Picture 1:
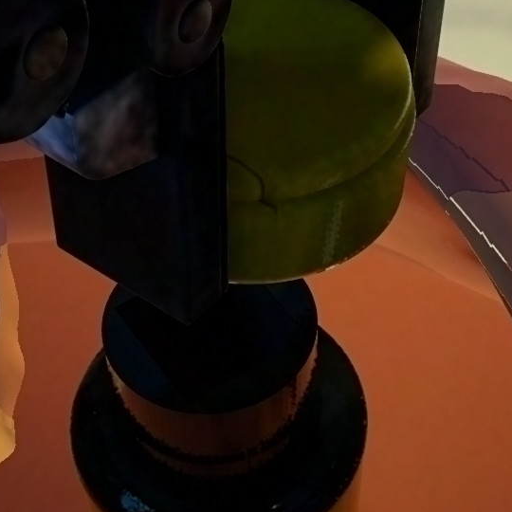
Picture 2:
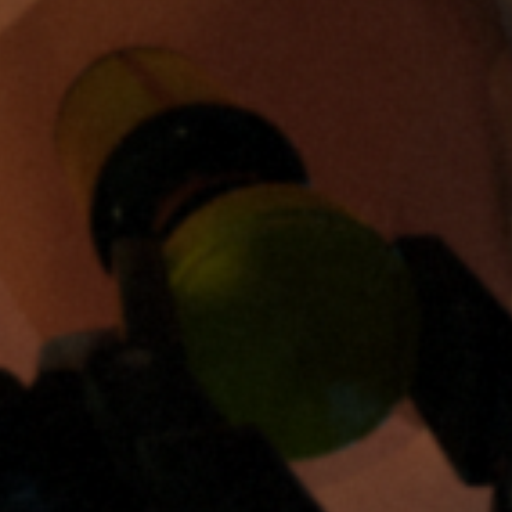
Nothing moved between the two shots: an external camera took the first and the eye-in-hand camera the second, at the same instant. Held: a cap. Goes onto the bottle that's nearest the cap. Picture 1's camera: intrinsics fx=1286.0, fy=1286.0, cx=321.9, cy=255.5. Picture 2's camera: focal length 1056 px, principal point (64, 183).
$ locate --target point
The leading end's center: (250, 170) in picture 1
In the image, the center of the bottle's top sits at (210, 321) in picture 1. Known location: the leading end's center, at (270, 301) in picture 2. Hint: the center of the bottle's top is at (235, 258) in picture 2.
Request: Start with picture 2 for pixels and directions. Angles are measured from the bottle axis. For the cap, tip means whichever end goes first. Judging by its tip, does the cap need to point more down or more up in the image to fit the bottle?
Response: down

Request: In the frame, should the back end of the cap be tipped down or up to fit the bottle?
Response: up

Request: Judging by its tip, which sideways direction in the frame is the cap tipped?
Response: Right

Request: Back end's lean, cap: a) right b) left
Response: b

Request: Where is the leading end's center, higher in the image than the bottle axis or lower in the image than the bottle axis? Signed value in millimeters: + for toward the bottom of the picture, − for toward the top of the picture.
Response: -6

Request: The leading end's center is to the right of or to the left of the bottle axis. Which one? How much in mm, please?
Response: Left, 4 mm

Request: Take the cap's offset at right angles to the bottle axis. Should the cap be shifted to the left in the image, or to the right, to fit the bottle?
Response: It should be shifted to the right.
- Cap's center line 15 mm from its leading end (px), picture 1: (250, 78)
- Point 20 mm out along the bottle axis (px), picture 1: (202, 238)
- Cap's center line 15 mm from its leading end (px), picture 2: (291, 344)
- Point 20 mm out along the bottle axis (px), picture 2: (265, 299)
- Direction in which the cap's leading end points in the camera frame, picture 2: [-0.02, -0.33, 0.95]
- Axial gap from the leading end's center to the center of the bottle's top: 35 mm
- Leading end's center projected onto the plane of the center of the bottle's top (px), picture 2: (217, 230)
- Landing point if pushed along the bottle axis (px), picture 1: (257, 324)

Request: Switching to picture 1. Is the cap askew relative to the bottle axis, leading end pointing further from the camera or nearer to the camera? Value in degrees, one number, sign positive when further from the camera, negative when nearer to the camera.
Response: -5

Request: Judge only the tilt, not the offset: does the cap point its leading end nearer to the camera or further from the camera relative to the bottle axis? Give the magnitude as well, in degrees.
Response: Nearer, 5 degrees
